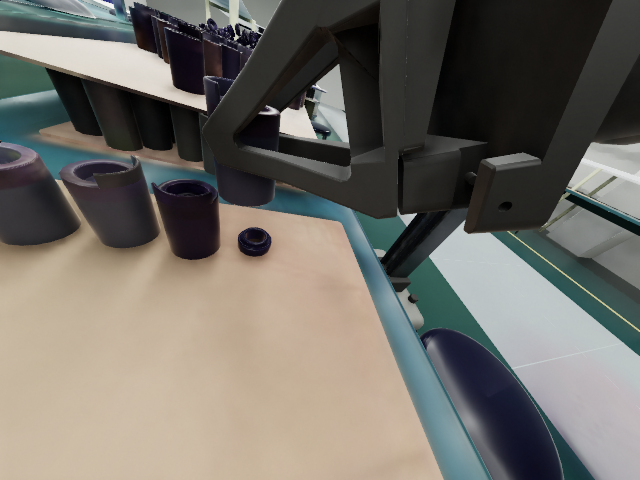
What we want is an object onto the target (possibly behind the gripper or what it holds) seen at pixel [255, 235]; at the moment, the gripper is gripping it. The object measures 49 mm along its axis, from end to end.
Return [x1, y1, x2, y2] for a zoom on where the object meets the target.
[110, 70, 330, 290]
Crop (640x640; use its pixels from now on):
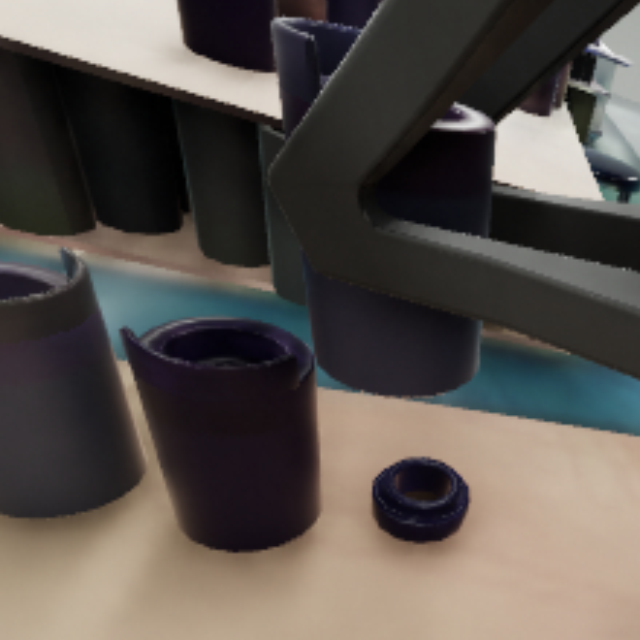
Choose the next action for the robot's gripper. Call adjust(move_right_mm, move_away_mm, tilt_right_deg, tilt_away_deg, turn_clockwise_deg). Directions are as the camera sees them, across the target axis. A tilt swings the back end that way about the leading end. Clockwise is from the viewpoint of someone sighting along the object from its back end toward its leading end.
adjust(7.3, 8.8, 4, -2, 0)
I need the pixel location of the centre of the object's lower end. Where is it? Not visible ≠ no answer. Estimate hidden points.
(400, 358)
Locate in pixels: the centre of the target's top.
(423, 481)
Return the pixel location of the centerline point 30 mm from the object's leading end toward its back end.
(396, 195)
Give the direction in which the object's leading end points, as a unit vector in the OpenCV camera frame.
[-0.22, 0.74, 0.63]
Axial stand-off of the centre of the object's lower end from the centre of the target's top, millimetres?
41.0 mm
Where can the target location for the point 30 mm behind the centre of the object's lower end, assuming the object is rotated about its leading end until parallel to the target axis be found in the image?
(410, 200)
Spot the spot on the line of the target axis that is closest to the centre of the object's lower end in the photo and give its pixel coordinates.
(439, 342)
